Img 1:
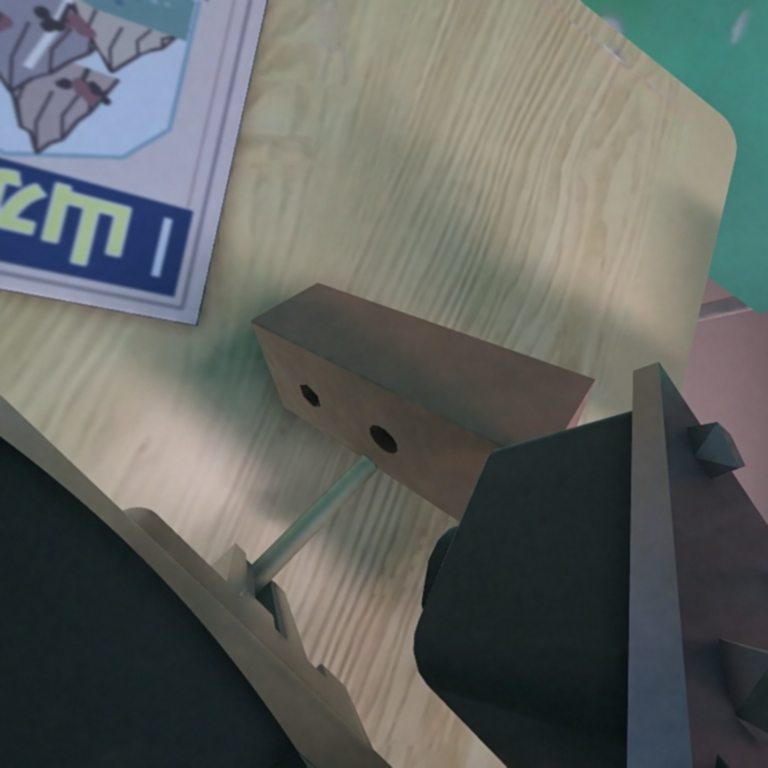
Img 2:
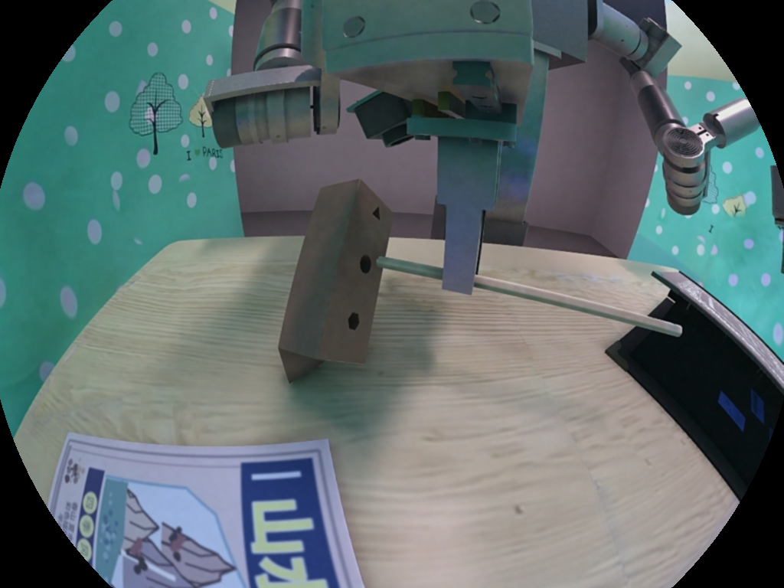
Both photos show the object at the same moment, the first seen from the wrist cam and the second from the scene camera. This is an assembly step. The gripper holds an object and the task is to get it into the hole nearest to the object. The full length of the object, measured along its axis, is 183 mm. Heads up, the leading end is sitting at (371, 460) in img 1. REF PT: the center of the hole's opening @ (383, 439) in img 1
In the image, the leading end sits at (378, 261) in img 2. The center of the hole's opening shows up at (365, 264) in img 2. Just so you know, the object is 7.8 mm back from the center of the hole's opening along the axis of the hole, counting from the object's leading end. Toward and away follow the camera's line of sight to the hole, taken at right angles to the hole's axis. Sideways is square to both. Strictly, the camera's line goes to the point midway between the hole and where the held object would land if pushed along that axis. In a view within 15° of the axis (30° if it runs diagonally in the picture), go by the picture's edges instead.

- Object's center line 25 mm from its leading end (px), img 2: (419, 269)
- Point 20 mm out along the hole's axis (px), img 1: (336, 485)
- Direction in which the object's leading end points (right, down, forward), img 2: [-0.91, -0.21, 0.34]
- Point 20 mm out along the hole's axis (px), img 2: (395, 264)
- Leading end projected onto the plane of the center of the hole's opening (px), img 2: (366, 261)
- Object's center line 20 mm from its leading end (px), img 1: (319, 512)
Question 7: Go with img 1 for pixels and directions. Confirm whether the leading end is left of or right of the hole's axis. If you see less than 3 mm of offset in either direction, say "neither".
neither
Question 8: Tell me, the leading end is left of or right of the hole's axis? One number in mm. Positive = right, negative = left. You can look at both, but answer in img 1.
2
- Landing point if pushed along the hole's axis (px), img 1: (388, 443)
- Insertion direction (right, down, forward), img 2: [-0.87, -0.06, 0.49]
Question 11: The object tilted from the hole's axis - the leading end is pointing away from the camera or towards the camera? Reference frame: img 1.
Towards
